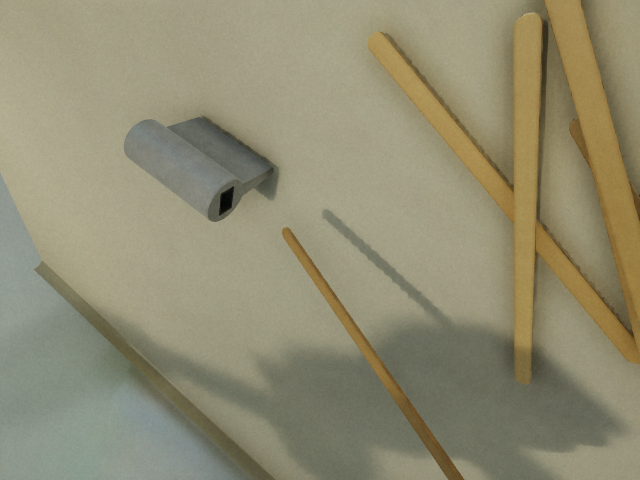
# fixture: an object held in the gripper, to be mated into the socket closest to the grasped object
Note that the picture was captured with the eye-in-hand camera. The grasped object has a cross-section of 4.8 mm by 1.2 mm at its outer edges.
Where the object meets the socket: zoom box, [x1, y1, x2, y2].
[210, 150, 390, 330]
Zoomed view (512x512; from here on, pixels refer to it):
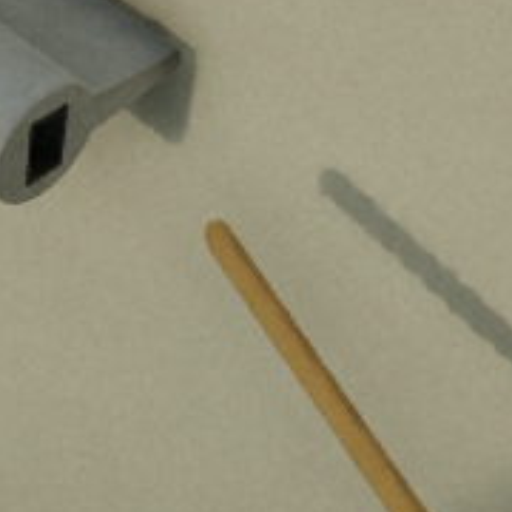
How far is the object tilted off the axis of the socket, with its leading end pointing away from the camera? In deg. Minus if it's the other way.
6
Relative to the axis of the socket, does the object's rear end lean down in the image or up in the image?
down
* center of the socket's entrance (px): (46, 145)
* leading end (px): (209, 224)
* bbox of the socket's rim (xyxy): [28, 109, 65, 181]
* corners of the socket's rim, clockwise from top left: (33, 128), (65, 109), (58, 161), (28, 181)
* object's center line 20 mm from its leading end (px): (306, 365)
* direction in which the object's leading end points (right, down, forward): [-0.55, -0.77, 0.32]
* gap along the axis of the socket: 22.1 mm
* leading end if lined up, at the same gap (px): (190, 252)
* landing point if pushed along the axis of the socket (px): (65, 119)
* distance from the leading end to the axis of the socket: 3.8 mm
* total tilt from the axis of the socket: 19 deg
